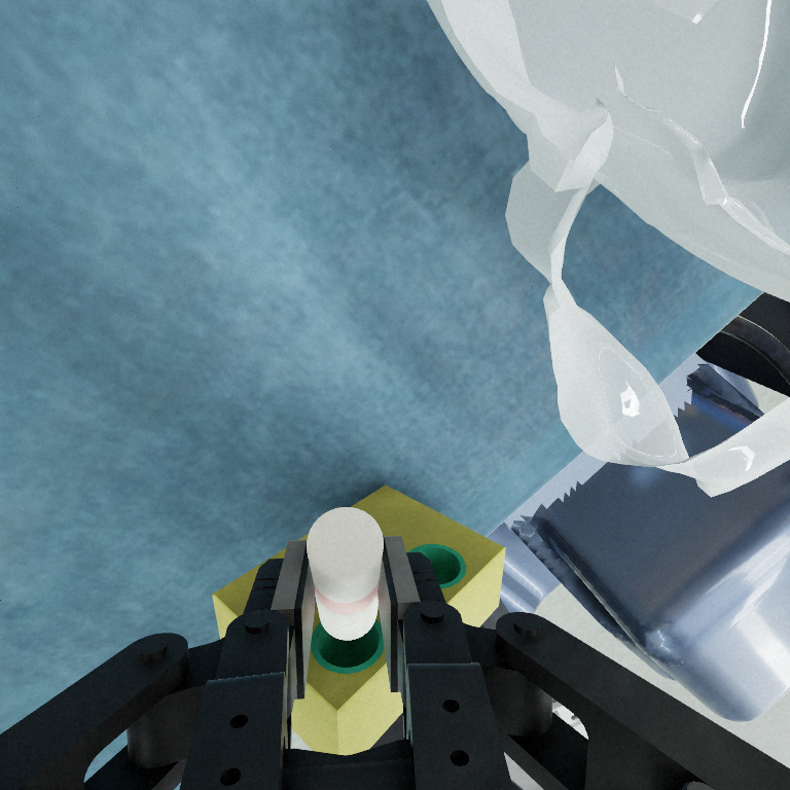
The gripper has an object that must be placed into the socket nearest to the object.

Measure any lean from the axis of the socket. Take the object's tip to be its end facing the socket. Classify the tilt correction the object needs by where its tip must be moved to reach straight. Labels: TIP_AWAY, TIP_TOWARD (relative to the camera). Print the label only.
TIP_TOWARD

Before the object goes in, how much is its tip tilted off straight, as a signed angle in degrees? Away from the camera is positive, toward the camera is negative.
+27°

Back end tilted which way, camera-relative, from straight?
Toward the camera.
